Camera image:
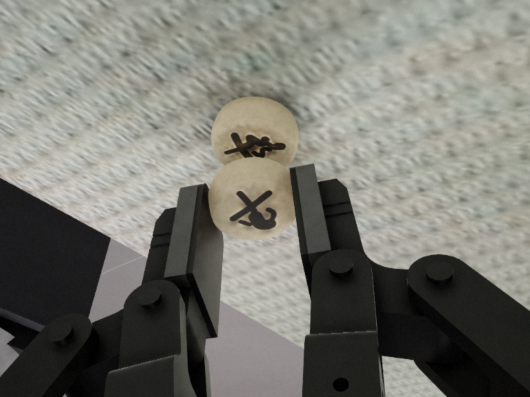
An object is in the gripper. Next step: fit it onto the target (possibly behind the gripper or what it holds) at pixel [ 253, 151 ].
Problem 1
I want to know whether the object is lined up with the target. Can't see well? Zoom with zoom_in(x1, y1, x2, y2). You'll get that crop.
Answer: zoom_in(200, 90, 380, 270)
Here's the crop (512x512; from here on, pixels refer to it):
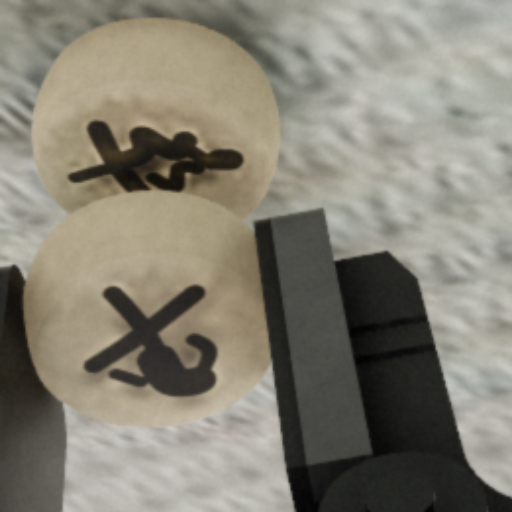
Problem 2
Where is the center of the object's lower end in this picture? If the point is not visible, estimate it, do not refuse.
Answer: [149, 273]
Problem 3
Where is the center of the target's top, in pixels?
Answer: [152, 174]
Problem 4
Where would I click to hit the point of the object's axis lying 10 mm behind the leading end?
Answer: [153, 347]
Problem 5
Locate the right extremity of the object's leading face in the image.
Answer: [267, 277]
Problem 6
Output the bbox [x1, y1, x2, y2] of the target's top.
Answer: [35, 90, 268, 249]
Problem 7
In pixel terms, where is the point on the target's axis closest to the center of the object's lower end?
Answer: [145, 236]
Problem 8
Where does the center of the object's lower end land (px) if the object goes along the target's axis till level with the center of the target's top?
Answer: [155, 213]
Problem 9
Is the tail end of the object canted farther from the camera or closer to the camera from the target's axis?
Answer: closer
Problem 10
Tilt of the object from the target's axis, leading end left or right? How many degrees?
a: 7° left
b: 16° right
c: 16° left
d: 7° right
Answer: a
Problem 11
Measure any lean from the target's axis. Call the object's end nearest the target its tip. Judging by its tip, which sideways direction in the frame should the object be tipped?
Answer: Right
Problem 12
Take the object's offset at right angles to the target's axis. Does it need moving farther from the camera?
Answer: No.
